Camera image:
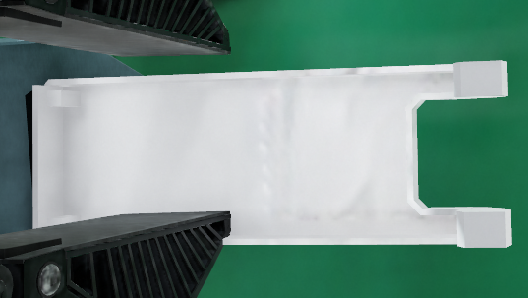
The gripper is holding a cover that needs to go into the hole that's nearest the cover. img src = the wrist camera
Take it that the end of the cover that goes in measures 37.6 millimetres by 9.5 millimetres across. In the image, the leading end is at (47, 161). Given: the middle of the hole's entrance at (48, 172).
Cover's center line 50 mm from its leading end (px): (253, 157)
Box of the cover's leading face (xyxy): [32, 79, 61, 245]
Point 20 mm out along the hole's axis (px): (130, 172)
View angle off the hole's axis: 56°
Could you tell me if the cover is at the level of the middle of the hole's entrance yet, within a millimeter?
Yes
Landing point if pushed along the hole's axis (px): (44, 161)
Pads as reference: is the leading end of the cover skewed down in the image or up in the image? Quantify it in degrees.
0°
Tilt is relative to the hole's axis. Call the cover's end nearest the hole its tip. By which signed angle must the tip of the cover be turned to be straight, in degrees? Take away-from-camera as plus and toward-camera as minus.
-3°
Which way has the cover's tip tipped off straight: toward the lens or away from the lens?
Away from the lens, by 3°.
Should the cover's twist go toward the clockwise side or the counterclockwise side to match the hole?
counterclockwise
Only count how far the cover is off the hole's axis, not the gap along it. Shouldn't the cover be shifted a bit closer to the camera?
No
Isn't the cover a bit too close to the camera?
Yes
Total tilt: 4°
